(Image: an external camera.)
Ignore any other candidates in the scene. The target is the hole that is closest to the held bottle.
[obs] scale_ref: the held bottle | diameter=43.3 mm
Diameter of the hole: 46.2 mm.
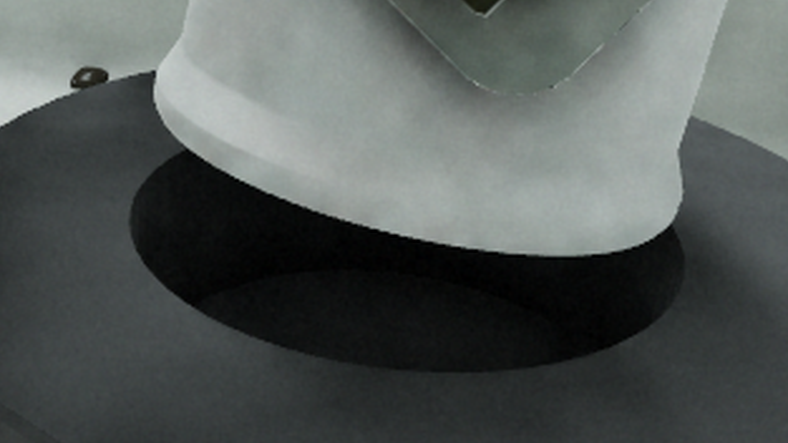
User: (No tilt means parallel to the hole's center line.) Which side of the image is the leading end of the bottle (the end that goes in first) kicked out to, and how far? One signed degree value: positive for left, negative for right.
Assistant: 8°
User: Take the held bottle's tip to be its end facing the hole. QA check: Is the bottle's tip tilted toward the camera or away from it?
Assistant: The tip is tilted 7° toward the camera.
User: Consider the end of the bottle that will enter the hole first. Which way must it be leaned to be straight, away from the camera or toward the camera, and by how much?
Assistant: Away from the camera, 7°
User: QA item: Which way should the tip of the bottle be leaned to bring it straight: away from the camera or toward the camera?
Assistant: The tip should be leaned 7° away from the camera.
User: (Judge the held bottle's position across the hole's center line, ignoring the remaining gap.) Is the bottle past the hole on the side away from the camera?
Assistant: Yes
